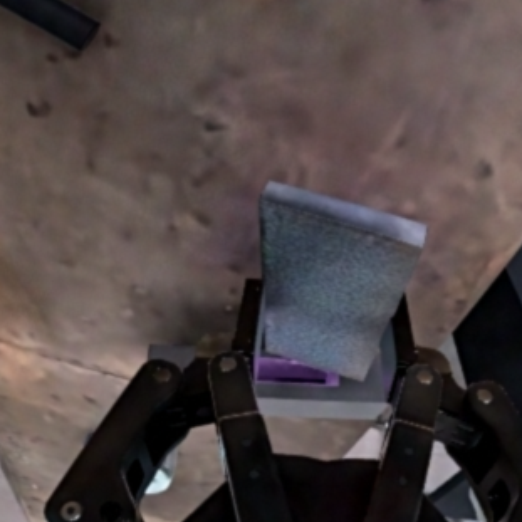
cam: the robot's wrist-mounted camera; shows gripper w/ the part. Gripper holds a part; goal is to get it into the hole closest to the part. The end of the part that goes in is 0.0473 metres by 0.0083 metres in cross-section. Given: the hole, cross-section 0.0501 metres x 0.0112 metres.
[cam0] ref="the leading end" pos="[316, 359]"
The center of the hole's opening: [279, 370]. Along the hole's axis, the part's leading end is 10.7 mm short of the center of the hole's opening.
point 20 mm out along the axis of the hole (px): [279, 358]
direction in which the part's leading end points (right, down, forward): [-0.04, 0.43, 0.90]
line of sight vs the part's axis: 22.1°
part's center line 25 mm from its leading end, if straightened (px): [320, 341]
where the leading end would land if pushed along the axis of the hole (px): [314, 366]
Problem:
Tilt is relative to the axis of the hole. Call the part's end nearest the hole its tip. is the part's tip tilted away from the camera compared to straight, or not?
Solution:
no
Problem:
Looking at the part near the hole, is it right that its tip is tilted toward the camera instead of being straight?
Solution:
Yes
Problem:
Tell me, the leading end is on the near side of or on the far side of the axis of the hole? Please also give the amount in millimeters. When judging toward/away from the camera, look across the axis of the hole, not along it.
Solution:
4.1 mm to the far side
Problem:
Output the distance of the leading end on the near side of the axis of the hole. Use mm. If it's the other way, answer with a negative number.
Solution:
-4.1
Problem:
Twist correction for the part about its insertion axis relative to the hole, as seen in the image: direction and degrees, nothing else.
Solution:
counterclockwise 15.1°
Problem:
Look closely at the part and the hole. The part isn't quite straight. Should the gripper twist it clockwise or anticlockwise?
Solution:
anticlockwise
